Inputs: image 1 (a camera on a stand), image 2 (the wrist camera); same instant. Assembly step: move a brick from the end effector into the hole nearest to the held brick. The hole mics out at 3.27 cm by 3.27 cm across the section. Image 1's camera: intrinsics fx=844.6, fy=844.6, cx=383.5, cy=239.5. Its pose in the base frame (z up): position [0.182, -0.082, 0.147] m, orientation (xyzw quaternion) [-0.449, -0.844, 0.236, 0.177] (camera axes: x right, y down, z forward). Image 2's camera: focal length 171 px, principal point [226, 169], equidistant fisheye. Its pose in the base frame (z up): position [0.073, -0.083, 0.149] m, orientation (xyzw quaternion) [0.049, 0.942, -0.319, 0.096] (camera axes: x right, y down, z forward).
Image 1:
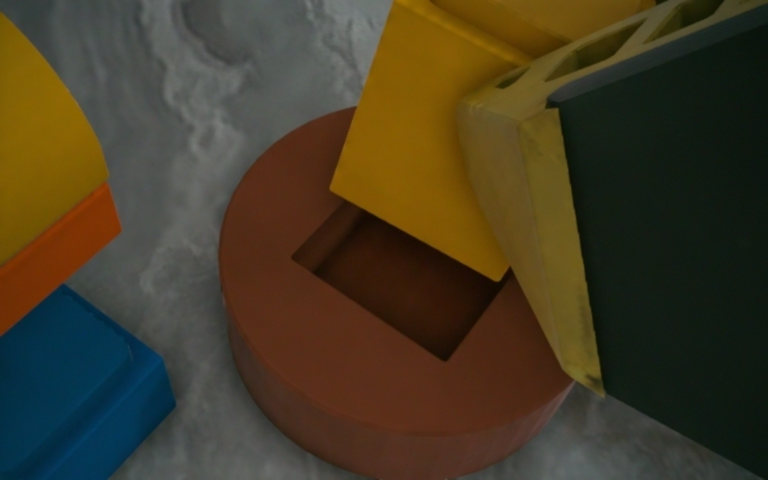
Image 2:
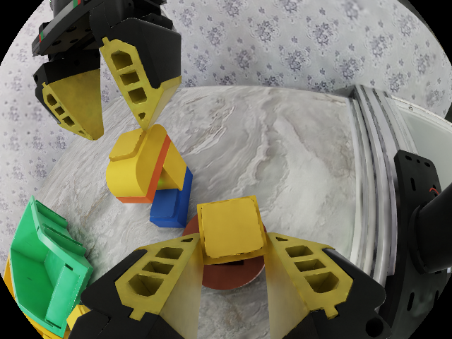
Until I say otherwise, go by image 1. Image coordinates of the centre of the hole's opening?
[419, 245]

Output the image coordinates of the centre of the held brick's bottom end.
[447, 179]

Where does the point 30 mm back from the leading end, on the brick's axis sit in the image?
[512, 46]

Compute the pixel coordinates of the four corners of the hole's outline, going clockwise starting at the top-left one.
[396, 146], [542, 234], [445, 363], [289, 257]

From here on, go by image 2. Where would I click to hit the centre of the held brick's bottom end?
[231, 239]

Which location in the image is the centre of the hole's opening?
[221, 244]

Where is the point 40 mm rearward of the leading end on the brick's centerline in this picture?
[231, 228]

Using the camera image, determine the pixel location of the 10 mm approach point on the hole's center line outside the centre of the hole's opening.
[218, 241]

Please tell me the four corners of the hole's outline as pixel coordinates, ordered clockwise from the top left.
[202, 225], [242, 223], [243, 264], [200, 264]

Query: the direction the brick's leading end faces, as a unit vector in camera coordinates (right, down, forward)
[0.04, 0.52, 0.85]

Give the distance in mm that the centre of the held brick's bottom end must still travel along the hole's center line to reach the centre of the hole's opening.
8.7 mm

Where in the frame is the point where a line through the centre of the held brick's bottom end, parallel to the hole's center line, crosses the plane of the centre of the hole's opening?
[233, 241]

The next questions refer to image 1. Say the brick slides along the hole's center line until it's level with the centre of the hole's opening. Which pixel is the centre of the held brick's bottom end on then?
[440, 208]

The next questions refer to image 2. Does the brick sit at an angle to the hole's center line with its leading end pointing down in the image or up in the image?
Up

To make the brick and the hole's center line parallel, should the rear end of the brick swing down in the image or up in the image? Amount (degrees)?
Up, 6°

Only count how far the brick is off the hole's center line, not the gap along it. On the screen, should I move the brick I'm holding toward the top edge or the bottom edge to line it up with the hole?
bottom

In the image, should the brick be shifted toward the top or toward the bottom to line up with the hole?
Toward the bottom

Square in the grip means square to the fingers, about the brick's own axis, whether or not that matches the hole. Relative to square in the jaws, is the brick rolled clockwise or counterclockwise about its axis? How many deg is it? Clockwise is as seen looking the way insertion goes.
Counterclockwise, 10°

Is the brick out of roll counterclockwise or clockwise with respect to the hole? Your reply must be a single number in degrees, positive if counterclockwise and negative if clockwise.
10

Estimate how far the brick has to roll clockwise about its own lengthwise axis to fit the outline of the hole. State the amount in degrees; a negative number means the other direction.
10

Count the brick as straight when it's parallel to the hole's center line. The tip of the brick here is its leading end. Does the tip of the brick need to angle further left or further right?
Further right

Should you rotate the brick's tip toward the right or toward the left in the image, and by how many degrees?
Toward the right, 10°

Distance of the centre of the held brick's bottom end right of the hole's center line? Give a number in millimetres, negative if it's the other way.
9.3

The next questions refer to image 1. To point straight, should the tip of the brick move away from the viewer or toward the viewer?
away

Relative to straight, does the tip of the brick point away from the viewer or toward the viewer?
toward
